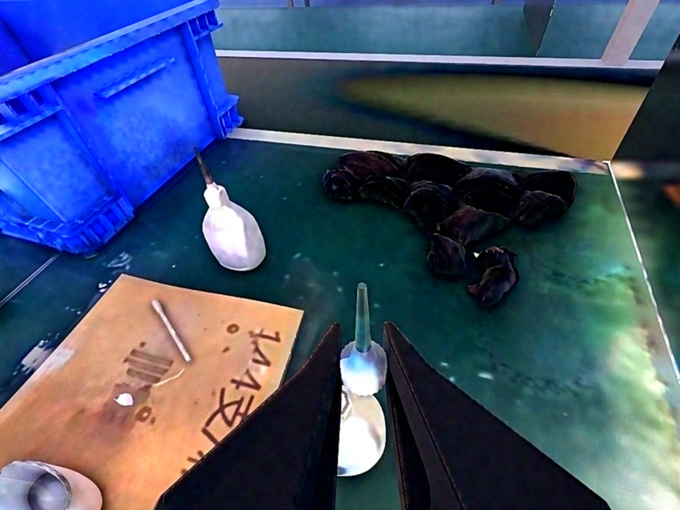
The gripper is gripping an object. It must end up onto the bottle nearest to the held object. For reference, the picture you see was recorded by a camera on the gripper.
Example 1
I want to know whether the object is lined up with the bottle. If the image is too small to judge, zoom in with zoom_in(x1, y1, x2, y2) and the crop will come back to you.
zoom_in(250, 290, 410, 450)
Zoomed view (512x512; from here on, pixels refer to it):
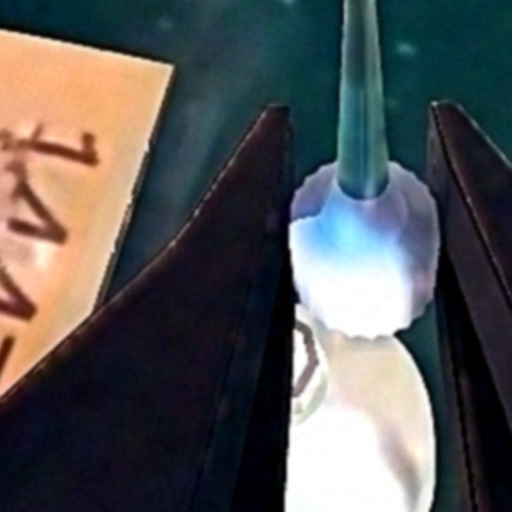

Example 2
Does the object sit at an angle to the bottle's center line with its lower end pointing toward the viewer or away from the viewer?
Toward

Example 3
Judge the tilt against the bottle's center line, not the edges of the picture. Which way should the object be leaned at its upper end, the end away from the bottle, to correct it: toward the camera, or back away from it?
Toward the camera

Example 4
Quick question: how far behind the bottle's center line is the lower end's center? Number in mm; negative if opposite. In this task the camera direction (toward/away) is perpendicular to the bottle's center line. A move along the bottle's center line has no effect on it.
-2.6

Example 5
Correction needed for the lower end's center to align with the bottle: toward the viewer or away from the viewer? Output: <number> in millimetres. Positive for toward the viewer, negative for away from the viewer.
-2.6

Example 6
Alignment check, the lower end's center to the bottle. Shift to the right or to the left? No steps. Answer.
Left

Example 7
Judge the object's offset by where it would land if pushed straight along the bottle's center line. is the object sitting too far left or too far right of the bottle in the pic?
too far right

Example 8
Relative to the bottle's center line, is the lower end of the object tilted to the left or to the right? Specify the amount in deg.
Left, 1°

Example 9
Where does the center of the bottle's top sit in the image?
(273, 356)

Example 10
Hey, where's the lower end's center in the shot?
(364, 266)

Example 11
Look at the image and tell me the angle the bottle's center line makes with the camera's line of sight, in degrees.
17°

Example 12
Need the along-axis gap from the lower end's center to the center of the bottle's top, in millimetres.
33.6 mm

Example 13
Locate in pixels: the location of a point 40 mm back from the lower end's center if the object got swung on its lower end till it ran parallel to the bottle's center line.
(358, 77)

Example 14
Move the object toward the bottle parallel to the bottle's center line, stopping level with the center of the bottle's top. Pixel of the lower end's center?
(367, 362)

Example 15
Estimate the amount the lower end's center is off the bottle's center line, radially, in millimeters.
12.7 mm
